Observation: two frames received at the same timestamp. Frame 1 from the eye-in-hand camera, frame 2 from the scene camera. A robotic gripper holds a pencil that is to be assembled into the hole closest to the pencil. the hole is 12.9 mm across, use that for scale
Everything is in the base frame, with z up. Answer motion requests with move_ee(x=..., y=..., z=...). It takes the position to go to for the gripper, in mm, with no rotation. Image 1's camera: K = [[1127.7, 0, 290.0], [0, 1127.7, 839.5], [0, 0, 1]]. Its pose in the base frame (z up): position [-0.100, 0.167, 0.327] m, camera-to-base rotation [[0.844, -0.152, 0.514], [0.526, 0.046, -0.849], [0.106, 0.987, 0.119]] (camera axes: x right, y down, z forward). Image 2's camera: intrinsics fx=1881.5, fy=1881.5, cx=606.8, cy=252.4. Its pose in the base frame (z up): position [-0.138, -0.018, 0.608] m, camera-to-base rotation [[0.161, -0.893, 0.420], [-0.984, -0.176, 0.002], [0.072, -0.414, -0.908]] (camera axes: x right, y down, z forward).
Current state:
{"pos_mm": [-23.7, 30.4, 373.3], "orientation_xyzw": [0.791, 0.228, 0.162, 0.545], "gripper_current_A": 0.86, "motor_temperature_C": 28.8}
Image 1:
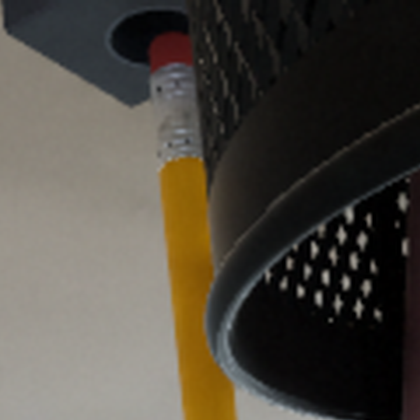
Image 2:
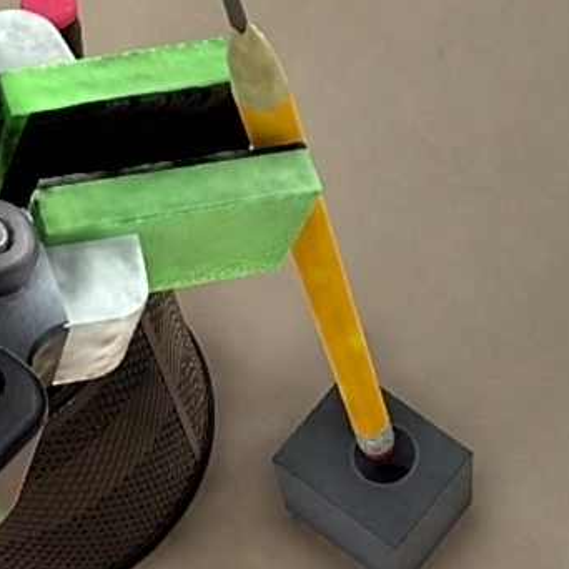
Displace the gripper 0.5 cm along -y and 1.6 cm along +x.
move_ee(x=-7.7, y=25.4, z=373.3)
